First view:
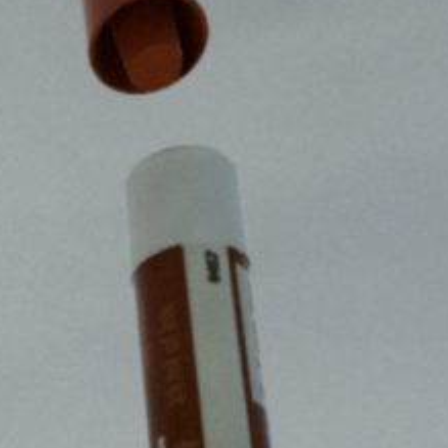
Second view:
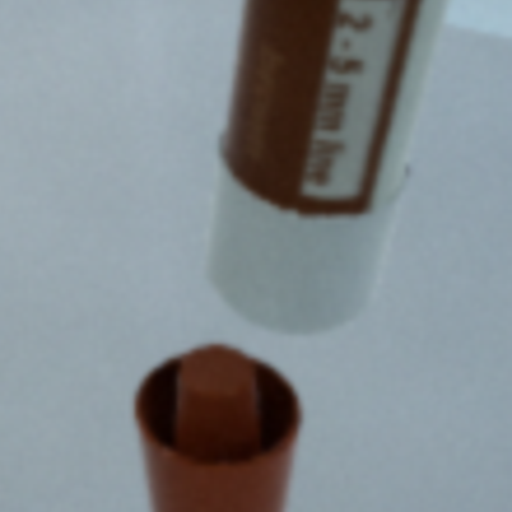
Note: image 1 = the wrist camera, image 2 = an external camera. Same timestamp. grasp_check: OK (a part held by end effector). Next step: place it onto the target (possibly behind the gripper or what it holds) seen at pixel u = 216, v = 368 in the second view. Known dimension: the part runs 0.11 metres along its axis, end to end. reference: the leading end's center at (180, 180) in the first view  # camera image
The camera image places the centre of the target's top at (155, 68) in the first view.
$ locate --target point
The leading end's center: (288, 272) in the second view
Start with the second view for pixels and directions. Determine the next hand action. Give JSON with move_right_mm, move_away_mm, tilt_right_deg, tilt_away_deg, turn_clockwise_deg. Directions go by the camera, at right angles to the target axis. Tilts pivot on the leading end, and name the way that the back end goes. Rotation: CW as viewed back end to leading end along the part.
{"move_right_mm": -7.5, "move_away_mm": 2.6, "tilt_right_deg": -6, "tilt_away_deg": 10, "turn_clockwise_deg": 0}
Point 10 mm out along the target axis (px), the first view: (169, 113)
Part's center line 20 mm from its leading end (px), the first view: (192, 294)
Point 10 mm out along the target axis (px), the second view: (216, 297)
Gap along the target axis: 15.8 mm
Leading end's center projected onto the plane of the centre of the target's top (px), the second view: (285, 388)
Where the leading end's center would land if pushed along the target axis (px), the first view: (159, 109)

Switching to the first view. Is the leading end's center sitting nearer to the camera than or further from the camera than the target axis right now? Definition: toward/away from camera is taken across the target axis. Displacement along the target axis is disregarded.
Further

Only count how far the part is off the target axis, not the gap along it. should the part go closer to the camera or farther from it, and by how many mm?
closer to the camera, 7.8 mm
